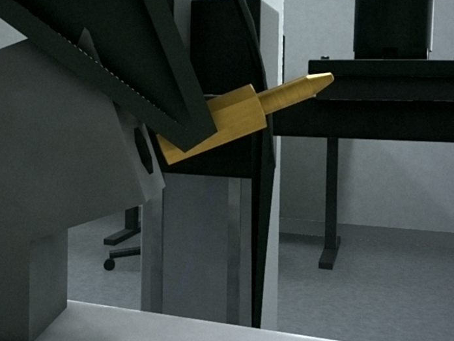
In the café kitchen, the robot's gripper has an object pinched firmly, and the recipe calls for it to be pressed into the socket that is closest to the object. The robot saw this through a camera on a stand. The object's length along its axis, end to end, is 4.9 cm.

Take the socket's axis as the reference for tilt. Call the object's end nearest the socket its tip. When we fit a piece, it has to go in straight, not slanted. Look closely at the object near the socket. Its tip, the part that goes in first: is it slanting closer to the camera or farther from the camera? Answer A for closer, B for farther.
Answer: A
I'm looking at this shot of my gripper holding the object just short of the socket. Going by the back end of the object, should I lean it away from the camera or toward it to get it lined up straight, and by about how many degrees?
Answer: Toward the camera, 8°
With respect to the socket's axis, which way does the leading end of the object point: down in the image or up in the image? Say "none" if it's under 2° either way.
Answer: down
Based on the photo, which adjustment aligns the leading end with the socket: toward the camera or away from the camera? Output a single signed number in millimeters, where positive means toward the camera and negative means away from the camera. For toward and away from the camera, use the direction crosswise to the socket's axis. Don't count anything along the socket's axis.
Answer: -1.6
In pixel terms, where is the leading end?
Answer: (160, 143)
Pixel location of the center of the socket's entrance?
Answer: (143, 150)
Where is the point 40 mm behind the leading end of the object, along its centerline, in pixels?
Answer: (300, 89)
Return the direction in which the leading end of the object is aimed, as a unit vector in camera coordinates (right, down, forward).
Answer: [-0.93, 0.36, 0.00]
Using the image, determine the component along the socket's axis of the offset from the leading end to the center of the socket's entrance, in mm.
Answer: 5.2 mm
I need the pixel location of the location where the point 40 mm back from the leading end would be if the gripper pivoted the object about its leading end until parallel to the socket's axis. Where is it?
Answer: (305, 94)
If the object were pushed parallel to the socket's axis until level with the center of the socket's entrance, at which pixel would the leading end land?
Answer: (142, 149)
